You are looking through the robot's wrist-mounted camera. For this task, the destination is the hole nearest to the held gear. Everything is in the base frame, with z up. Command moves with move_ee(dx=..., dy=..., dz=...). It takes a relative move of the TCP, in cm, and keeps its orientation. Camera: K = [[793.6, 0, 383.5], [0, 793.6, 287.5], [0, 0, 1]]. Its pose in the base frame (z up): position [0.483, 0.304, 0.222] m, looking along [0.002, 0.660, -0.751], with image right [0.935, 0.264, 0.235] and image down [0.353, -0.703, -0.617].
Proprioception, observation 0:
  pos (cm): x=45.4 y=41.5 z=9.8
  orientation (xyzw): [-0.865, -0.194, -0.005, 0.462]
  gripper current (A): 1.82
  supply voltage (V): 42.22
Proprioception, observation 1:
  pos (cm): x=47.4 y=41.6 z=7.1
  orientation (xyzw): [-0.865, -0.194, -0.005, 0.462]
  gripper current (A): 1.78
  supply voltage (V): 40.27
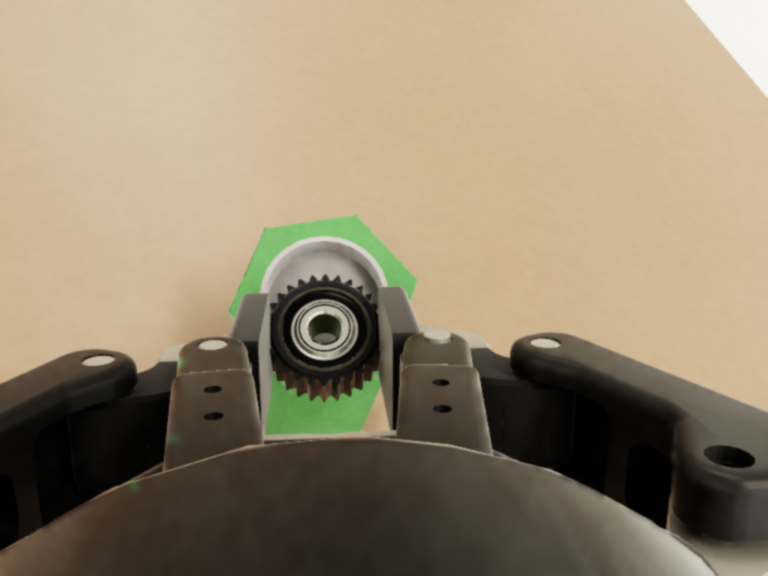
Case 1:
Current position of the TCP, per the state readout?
x=47.4 y=41.6 z=7.1
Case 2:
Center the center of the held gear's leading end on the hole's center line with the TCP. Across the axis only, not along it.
move_ee(dx=-0.6, dy=1.6, dz=0.5)
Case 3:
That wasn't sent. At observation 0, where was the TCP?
x=45.4 y=41.5 z=9.8
